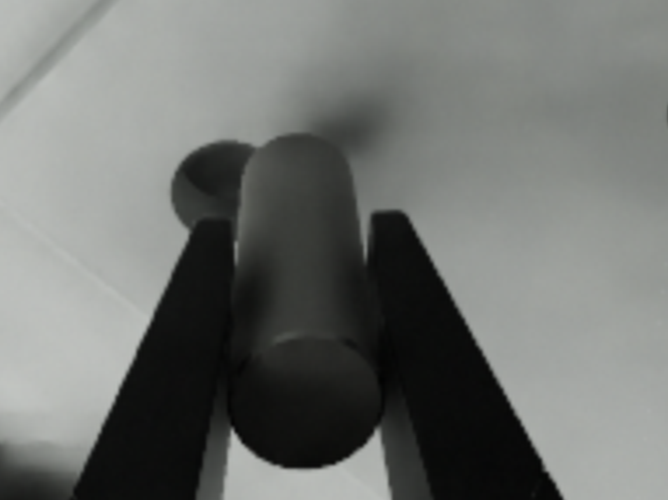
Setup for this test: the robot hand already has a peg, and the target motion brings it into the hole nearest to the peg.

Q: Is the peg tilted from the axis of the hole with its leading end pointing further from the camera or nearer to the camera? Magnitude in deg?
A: 2° further
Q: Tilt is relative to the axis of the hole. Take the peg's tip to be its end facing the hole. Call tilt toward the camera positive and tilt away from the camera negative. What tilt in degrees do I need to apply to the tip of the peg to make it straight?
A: +2°
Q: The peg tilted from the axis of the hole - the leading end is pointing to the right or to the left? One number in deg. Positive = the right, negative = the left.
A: 1
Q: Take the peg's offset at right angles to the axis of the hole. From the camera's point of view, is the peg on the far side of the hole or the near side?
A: The near side
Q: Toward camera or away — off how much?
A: 6 mm toward the camera.
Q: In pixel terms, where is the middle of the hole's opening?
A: [227, 192]
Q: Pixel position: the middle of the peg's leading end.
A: [297, 184]
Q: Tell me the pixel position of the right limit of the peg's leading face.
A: [353, 183]
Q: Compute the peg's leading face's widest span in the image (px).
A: 112
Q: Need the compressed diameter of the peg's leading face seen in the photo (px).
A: 103
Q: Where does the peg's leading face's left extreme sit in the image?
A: [241, 184]
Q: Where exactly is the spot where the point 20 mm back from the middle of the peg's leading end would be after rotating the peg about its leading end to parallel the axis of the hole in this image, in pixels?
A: [301, 259]
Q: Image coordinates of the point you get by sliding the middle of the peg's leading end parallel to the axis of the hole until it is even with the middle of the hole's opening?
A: [295, 156]
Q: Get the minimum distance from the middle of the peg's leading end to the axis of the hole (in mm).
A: 12
